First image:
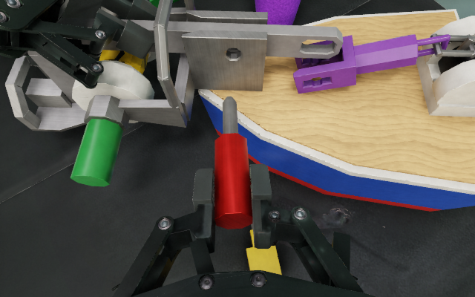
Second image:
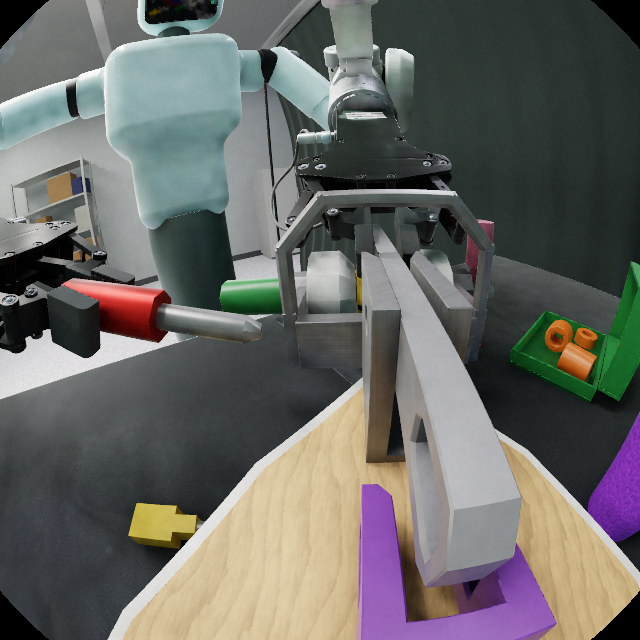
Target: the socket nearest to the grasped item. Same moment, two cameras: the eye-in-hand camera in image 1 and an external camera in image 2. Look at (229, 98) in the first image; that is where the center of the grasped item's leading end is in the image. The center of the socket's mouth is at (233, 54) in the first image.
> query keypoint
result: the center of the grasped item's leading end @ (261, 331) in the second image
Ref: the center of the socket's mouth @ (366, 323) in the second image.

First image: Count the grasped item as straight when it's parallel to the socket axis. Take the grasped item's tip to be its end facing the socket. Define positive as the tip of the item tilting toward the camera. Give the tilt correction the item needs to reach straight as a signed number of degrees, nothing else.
14
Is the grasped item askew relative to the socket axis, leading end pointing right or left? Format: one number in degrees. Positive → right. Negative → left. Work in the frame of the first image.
-5
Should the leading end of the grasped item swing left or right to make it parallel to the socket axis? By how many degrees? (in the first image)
Right, 5°
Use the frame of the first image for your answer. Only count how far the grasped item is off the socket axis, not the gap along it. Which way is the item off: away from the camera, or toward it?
away
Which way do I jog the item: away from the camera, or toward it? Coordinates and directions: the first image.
toward
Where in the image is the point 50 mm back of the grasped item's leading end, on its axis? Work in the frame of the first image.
(232, 170)
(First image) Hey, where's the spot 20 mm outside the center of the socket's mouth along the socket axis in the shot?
(231, 81)
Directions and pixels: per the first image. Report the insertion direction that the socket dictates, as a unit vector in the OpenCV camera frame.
[0.06, -0.91, 0.41]
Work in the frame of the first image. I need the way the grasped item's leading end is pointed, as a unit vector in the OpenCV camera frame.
[-0.04, -0.79, 0.61]
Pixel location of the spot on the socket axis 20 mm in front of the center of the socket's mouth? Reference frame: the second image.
(296, 324)
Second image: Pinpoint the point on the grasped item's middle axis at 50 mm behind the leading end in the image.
(120, 310)
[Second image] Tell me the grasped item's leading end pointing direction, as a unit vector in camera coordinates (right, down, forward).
[0.99, 0.14, 0.09]
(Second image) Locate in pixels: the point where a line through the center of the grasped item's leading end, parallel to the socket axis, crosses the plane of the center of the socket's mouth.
(366, 329)
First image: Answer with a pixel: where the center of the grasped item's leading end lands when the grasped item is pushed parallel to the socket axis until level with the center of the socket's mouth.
(233, 57)
